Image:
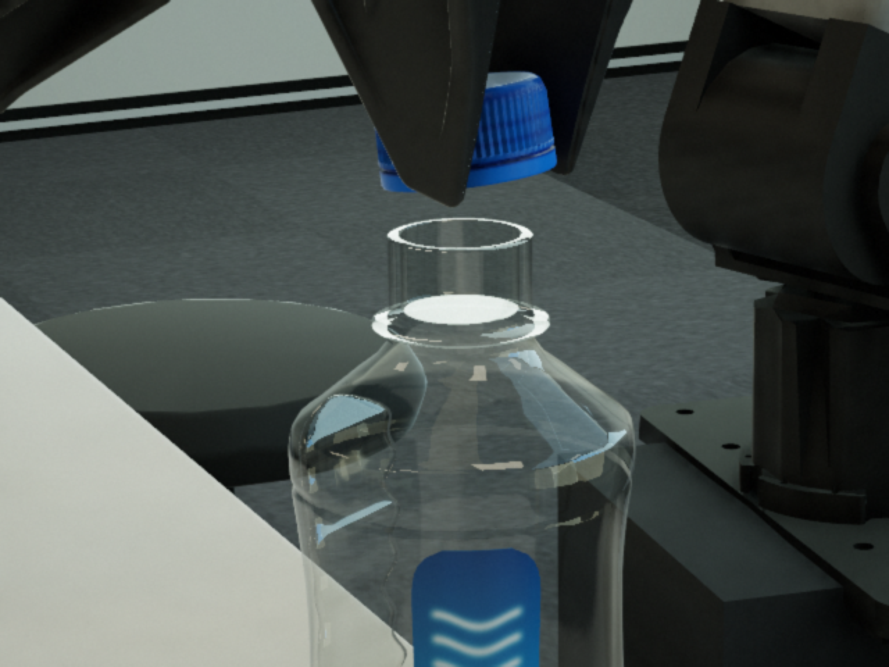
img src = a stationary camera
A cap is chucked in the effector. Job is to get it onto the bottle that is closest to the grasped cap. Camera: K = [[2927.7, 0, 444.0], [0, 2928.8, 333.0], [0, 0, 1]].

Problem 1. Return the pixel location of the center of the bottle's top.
(459,233)
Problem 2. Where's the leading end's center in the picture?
(469,175)
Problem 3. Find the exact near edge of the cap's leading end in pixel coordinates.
(468,188)
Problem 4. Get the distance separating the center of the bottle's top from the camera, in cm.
53.4 cm
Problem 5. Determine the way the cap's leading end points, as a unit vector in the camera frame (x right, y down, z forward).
[0.13, 0.97, 0.19]
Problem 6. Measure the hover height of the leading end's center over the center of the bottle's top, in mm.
11 mm
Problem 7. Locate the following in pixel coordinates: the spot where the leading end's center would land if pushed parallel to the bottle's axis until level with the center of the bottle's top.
(470,234)
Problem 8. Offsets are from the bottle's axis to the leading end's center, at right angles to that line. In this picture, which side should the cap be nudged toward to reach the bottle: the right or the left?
It should be nudged toward the left.
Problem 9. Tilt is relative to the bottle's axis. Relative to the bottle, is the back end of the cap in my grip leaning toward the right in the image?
No
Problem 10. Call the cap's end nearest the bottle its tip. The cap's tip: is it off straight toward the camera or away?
Toward, by 4°.
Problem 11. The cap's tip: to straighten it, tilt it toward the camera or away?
Away, by 4°.
